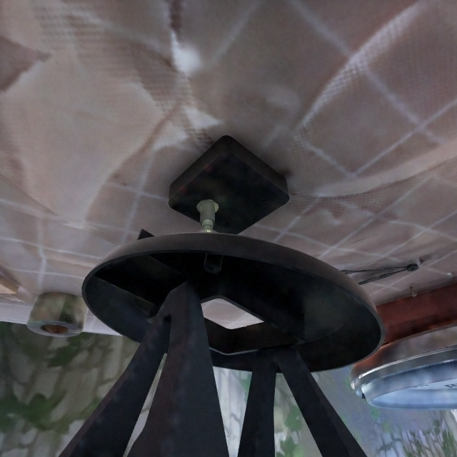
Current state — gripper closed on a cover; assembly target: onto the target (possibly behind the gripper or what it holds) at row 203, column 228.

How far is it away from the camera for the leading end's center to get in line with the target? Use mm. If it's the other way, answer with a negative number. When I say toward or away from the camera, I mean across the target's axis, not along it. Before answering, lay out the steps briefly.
Leading end at (227, 302), target at (228, 203)
Gap along the axis ≈ 42.7 mm
Pushed straight on, it lands at (224, 230)
Its miss has a component of 26.4 px away from the camera
Scale that way ≈ 1.19 px/mm
Offset = 26.4 / 1.19 = 22.2 mm
Final answer: -22.2

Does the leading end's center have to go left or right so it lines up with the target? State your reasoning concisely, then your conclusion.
Leading end at (227, 302), target at (228, 203)
Gap along the axis ≈ 42.7 mm
Pushed straight on, it lands at (224, 230)
Its miss has a component of 5.1 px left
Scale that way ≈ 1.89 px/mm
Offset = 5.1 / 1.89 = 2.7 mm
Final answer: Right

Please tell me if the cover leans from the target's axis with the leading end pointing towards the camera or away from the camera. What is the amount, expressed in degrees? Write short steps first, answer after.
Leading end at (227, 302)
10 mm back along its center line: (223, 322)
If it were straight, that would be at (227, 322)
The difference has a component of 0.2 px towards the camera
At about 0.79 px/mm, that's 0.2 / 0.79 = 0.3 mm
Its back end leans asin(0.3 / 10) = 2° that way, so its leading end points away from the camera
Final answer: Away, 2°

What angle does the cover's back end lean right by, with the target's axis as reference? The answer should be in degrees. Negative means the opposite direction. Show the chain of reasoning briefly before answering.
Leading end at (227, 302)
10 mm back along its center line: (223, 322)
If it were straight, that would be at (227, 322)
The difference has a component of 3.9 px left
At about 2.2 px/mm, that's 3.9 / 2.2 = 1.8 mm
Its back end leans asin(1.8 / 10) = 10° that way, so its leading end points right
Final answer: -10
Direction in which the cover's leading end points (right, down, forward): [0.15, -0.78, 0.61]
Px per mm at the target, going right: 2.0
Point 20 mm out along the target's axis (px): (230, 235)
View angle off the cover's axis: 66°
